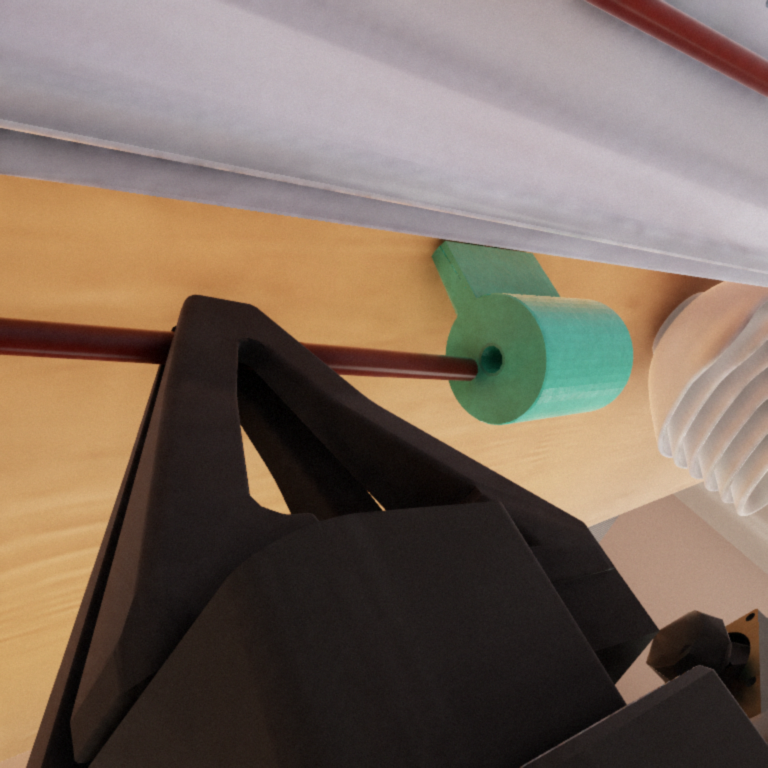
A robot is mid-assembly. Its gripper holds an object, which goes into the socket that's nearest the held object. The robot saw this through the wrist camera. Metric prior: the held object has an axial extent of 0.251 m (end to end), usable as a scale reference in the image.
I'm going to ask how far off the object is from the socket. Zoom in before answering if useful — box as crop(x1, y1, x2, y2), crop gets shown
crop(380, 270, 540, 430)
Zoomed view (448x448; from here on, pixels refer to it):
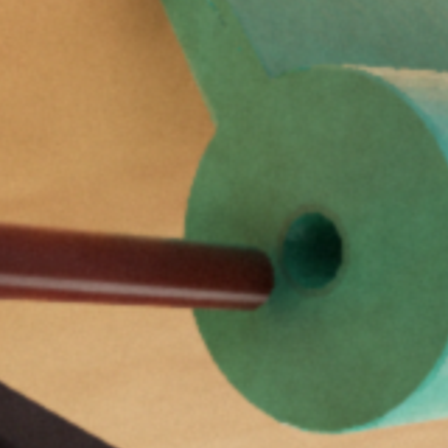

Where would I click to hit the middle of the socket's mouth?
(312, 250)

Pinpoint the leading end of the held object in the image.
(248, 278)

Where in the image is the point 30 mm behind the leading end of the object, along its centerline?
(29, 262)

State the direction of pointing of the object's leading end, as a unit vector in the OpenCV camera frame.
[0.73, 0.03, 0.69]

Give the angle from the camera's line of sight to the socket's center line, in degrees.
40 degrees

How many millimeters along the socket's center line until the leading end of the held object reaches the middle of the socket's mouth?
2 mm

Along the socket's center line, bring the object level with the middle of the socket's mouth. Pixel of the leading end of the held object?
(260, 277)

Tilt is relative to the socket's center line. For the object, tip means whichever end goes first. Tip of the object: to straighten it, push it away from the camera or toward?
Toward

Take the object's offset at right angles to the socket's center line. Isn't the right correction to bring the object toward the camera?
Yes

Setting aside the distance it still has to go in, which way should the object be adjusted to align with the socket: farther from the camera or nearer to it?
Nearer

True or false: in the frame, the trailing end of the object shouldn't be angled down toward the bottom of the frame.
False
